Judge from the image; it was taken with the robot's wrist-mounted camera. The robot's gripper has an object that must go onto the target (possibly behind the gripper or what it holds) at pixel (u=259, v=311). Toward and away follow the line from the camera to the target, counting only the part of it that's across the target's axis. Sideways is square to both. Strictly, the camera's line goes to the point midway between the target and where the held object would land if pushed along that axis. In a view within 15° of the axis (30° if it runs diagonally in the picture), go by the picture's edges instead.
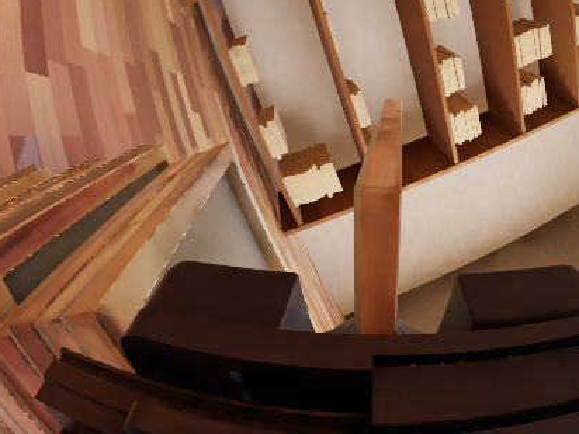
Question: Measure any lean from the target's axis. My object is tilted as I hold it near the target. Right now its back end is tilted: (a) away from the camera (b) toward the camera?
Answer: b

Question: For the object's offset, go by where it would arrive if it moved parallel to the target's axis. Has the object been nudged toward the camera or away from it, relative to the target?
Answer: Away from it

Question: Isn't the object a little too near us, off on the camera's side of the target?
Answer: No

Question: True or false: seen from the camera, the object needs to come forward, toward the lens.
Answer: True

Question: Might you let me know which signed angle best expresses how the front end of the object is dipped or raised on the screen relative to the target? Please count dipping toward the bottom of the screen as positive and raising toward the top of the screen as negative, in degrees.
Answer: -25°

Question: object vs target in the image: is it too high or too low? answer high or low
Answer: high
